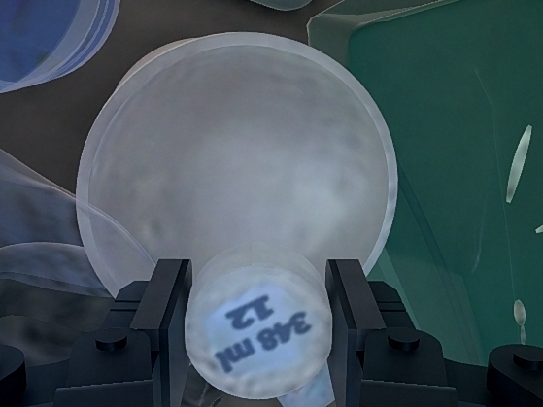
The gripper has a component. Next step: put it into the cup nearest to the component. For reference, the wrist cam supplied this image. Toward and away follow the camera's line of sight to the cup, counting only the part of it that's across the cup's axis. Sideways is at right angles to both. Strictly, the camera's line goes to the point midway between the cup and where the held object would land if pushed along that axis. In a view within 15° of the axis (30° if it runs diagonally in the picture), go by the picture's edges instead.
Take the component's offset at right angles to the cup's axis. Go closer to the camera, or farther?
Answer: Closer.

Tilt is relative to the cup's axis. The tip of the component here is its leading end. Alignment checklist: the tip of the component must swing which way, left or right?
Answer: left

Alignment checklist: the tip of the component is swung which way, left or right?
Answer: right

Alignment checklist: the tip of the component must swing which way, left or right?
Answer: left
